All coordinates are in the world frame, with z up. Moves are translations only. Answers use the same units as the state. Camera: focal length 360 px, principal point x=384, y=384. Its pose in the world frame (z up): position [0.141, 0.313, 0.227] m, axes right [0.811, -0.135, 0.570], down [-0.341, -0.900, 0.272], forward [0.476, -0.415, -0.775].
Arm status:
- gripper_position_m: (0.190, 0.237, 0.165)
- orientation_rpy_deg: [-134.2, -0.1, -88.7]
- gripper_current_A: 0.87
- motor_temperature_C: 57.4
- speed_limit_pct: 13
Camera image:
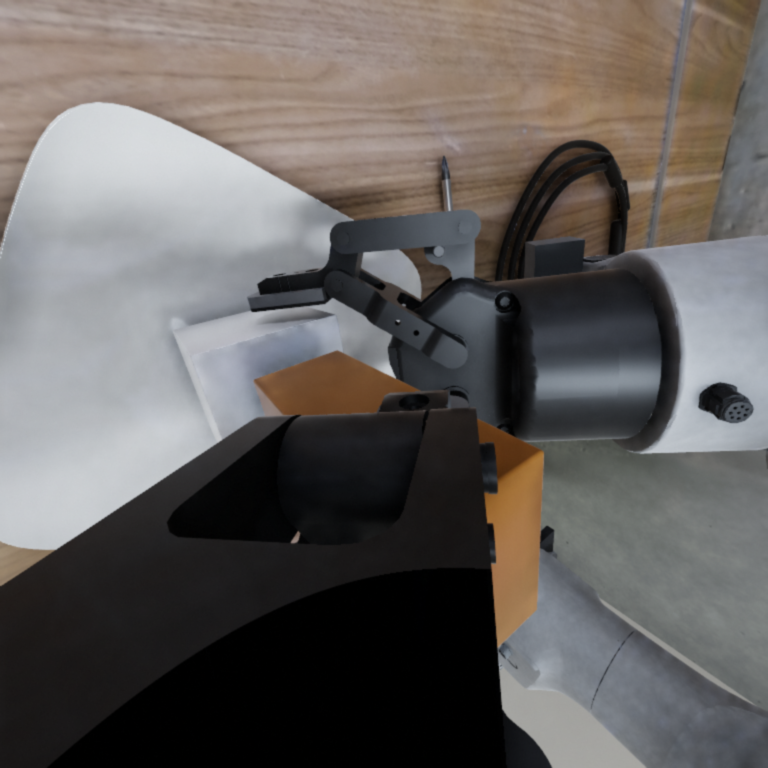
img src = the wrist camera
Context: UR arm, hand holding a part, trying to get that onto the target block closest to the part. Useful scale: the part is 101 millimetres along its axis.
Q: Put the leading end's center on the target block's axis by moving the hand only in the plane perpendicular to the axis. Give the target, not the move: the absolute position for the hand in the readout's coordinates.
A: (0.187, 0.243, 0.165)

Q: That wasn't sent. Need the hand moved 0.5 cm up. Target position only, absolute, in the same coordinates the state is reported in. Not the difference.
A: (0.190, 0.237, 0.170)
